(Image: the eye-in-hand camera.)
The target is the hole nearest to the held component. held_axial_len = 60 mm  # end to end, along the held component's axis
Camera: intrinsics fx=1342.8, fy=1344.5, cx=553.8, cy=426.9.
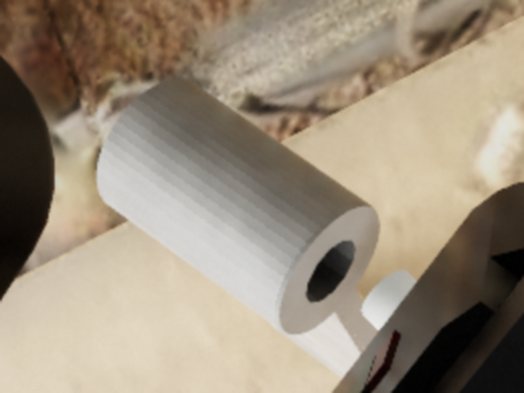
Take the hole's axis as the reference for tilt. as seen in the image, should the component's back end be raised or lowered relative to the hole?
it should be raised.
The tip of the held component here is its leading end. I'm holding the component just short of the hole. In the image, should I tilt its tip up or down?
Down
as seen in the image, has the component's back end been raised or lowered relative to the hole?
it's been lowered.
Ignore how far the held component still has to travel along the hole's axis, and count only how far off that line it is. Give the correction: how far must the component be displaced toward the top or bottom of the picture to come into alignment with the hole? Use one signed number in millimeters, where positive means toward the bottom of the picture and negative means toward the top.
+1.7 mm
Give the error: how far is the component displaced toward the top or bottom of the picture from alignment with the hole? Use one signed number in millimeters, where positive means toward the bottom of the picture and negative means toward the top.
-1.7 mm
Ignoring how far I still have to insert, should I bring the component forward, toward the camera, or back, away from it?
I should bring it forward.
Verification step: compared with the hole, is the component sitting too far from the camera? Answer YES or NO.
YES
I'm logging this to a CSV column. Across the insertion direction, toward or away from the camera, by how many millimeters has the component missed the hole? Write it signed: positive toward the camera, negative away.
-4.7
